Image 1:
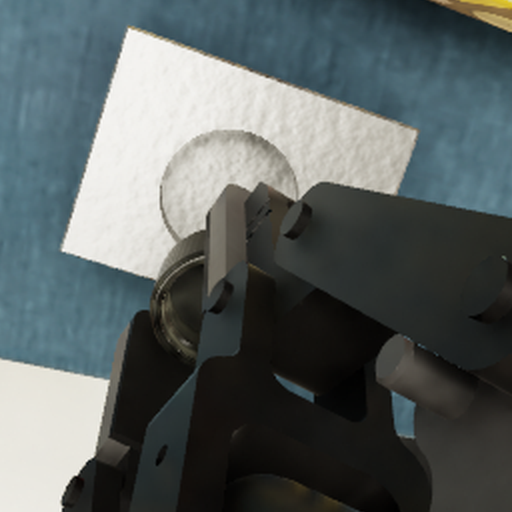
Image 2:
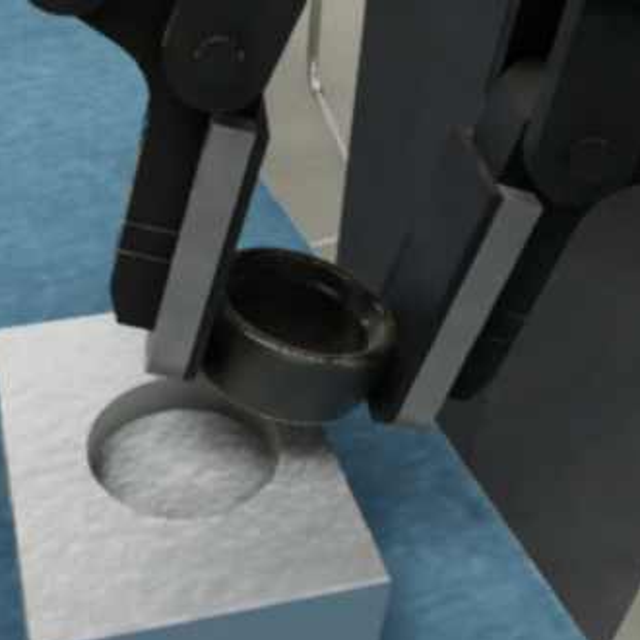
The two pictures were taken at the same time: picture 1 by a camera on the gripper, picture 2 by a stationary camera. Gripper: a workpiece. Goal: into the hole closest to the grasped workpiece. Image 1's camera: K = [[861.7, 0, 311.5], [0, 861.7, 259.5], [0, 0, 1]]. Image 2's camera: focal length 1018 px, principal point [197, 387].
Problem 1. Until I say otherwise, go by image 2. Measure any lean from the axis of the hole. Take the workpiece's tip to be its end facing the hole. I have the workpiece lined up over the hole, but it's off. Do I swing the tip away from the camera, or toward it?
Away from the camera.

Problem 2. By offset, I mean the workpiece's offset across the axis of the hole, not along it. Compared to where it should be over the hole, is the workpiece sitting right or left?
right

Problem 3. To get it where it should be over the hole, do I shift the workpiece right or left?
left

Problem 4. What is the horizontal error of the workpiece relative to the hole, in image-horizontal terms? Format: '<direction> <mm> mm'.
right 13 mm

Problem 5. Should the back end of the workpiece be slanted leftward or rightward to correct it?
It should be slanted leftward.

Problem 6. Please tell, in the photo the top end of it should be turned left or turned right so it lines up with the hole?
left

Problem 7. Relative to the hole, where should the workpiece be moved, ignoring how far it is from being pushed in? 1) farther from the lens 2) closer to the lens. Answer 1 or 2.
2

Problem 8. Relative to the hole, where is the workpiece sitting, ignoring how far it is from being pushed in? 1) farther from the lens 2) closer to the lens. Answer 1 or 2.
1
